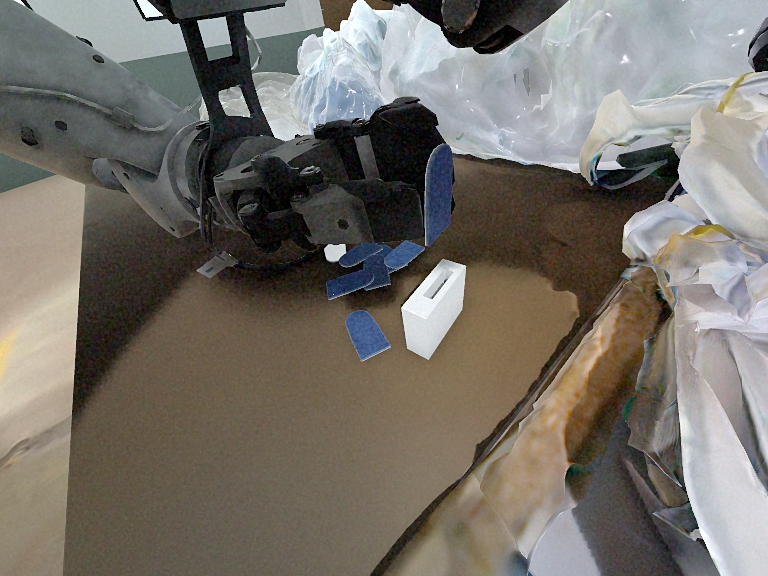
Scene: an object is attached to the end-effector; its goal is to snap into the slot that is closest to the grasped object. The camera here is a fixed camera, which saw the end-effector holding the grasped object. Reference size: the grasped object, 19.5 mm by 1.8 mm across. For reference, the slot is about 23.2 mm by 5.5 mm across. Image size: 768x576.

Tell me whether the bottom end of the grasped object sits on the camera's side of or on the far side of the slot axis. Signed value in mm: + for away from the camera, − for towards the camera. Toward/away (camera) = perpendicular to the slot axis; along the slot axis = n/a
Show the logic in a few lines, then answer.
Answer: Leading end at (438,234), slot at (438,283)
Gap along the axis ≈ 30.3 mm
Pushed straight in, it lands at (438,283)
Its miss has a component of 0.3 px towards the camera
Scale that way ≈ 1.33 px/mm
Offset = 0.3 / 1.33 = 0.2 mm
So: -0.2
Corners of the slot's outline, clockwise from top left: (444,268), (453,272), (432,299), (422,295)
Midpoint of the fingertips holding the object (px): (439,196)
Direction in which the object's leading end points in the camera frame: [0.13, 0.69, 0.71]
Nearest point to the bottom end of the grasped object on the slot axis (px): (438,234)
